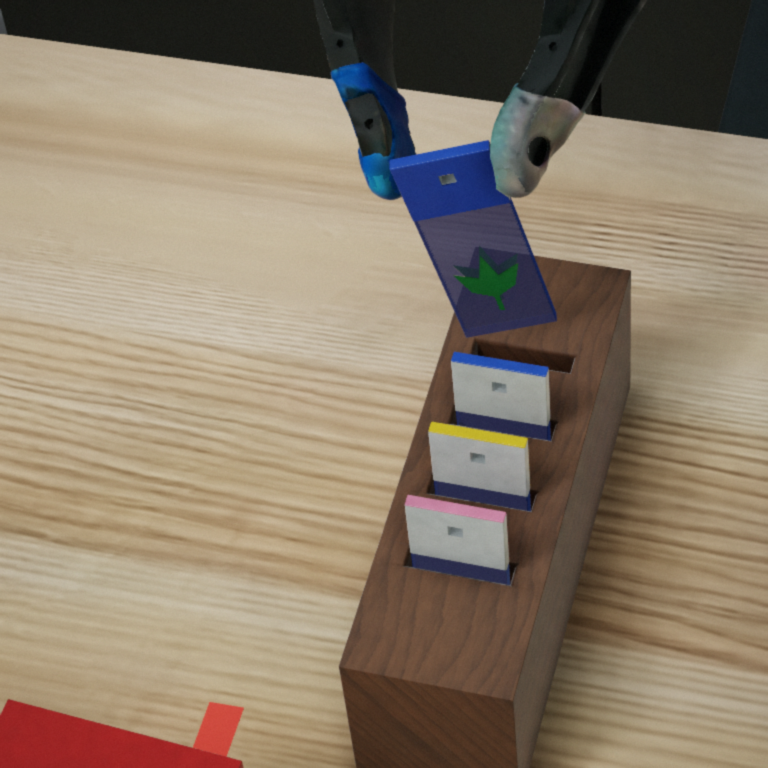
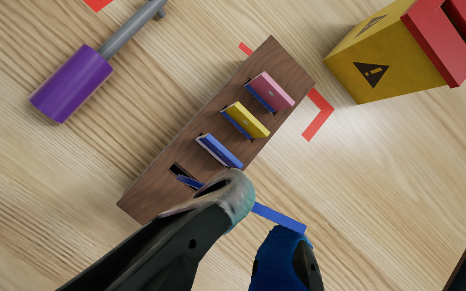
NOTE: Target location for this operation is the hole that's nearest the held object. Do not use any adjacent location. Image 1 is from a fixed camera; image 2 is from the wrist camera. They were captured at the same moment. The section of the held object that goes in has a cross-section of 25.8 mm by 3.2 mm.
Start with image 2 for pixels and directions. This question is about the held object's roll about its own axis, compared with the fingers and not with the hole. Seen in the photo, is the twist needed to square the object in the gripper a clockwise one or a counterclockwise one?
It's a clockwise twist.
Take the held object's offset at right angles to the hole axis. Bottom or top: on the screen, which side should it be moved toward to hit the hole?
top
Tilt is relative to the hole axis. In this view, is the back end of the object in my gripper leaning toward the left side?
No
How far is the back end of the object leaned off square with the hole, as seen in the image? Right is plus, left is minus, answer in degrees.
12°
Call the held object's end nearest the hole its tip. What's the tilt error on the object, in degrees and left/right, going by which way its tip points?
12° left
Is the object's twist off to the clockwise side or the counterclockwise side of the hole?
counterclockwise
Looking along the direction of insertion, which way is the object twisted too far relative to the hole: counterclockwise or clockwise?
counterclockwise
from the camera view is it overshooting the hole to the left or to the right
to the right
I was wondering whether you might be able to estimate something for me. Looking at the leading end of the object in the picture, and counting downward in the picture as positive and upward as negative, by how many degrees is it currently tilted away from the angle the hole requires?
-2°
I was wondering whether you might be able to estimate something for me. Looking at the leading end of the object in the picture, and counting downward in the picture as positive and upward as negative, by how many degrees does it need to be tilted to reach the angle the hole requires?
+2°
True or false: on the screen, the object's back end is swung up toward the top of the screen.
False
